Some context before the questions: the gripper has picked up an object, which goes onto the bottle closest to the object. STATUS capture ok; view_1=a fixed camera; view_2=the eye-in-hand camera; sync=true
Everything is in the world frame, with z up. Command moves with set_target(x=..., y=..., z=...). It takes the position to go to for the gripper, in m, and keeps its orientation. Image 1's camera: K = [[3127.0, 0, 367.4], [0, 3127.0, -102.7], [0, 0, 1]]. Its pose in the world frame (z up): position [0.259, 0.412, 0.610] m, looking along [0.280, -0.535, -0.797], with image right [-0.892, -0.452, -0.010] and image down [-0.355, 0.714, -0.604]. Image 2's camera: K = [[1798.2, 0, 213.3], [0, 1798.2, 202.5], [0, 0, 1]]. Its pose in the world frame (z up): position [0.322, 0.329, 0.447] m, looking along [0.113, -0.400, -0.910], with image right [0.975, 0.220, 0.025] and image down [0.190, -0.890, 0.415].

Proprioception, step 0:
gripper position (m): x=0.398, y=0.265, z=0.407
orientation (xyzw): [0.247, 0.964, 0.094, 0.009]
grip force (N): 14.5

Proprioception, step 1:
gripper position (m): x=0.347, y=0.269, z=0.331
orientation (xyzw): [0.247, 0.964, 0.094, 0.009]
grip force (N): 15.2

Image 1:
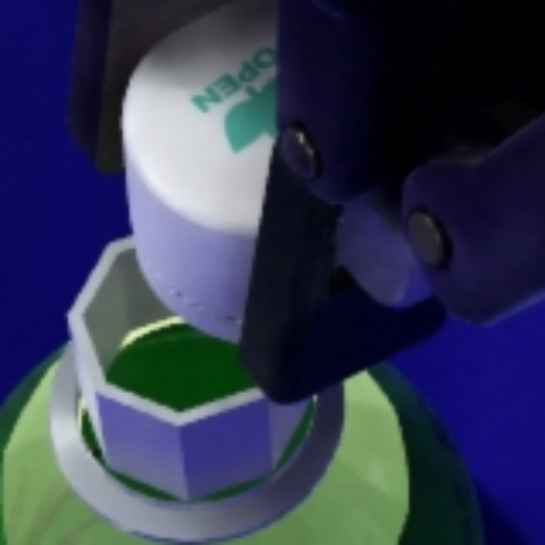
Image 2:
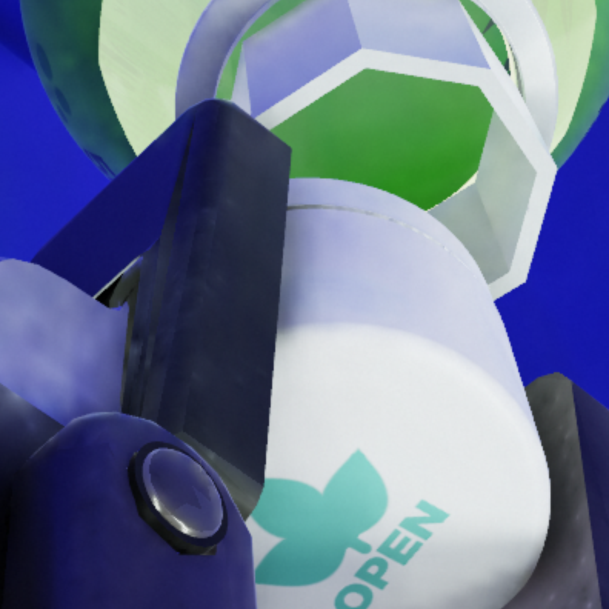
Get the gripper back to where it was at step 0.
set_target(x=0.398, y=0.265, z=0.407)
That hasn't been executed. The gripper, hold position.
set_target(x=0.347, y=0.269, z=0.331)
